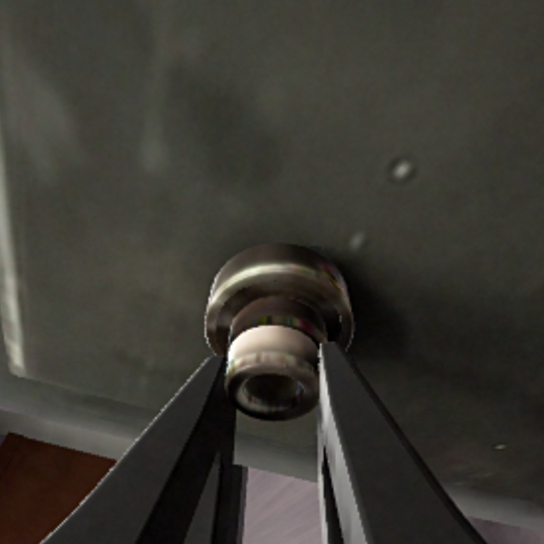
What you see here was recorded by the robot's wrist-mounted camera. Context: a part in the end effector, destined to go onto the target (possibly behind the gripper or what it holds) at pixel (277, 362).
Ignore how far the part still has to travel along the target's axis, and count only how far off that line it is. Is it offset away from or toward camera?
Toward

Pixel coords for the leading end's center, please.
[274, 355]

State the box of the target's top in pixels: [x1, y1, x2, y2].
[226, 325, 329, 393]

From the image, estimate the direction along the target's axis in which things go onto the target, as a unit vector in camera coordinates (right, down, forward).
[0.06, -0.71, 0.71]

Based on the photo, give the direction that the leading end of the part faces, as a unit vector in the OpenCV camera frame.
[0.07, -0.70, 0.71]

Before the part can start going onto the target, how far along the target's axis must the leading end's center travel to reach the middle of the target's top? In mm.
0.9 mm

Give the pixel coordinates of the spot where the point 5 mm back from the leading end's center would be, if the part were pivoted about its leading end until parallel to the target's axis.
[273, 377]

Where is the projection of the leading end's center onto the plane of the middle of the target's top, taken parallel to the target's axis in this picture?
[274, 351]

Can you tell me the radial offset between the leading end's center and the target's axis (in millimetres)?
3.0
